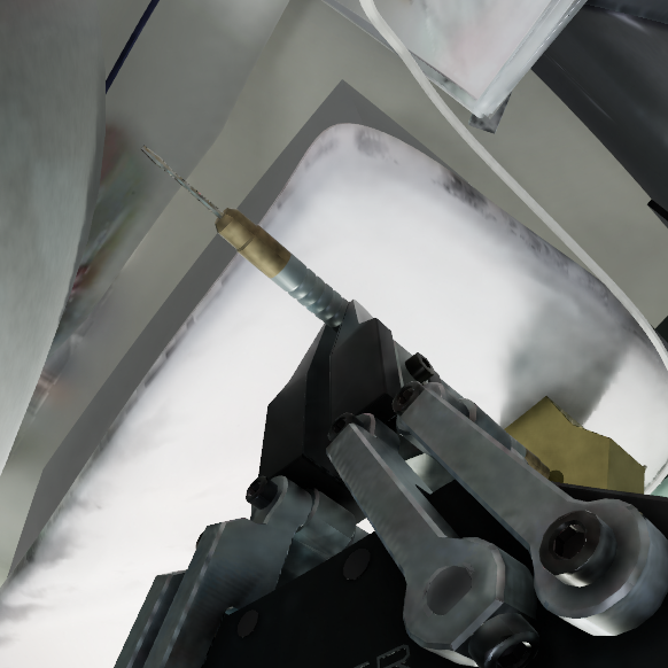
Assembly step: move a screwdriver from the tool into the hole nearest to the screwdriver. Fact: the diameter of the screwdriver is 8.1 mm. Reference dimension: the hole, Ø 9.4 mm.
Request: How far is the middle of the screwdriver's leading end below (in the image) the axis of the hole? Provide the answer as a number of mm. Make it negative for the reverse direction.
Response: 0
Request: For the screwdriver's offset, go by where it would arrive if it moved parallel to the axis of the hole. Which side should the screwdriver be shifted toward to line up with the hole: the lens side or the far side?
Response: the far side
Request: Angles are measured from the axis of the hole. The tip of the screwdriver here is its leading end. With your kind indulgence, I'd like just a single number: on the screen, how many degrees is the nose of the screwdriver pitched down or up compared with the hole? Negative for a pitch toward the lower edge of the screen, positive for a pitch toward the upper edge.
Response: -2°
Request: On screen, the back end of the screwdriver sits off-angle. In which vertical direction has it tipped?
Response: Up
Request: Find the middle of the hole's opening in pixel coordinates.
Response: [552, 482]
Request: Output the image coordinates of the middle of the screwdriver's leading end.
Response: [542, 476]
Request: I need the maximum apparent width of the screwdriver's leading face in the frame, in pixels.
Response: 21 px
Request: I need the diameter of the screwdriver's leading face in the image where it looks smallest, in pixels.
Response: 15 px
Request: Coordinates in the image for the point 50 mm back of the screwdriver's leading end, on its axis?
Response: [457, 410]
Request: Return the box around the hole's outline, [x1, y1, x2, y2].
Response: [541, 470, 563, 494]
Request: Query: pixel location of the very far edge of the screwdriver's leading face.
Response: [536, 472]
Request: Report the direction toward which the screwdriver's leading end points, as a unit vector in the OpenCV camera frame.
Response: [0.69, 0.63, 0.36]
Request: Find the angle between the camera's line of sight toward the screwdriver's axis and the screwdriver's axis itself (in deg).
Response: 40°
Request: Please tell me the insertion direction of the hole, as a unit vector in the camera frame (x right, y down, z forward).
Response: [0.71, 0.60, 0.37]
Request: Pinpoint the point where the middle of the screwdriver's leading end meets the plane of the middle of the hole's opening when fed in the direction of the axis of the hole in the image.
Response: [557, 486]
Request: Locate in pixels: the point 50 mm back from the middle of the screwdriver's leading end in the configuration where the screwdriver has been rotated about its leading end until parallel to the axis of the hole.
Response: [454, 415]
